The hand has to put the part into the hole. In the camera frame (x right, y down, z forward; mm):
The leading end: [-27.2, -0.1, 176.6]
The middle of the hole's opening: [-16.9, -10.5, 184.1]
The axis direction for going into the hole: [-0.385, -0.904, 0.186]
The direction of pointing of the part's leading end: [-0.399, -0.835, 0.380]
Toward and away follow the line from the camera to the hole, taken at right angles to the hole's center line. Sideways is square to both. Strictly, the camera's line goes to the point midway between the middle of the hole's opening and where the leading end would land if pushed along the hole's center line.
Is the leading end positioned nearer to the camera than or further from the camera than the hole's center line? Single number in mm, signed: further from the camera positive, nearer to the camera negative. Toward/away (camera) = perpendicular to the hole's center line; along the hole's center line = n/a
-4.9
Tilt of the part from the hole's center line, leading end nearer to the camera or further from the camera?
Further
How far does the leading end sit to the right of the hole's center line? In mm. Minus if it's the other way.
-14.1
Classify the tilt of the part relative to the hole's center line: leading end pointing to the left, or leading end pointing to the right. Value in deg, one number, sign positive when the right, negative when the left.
-1.1
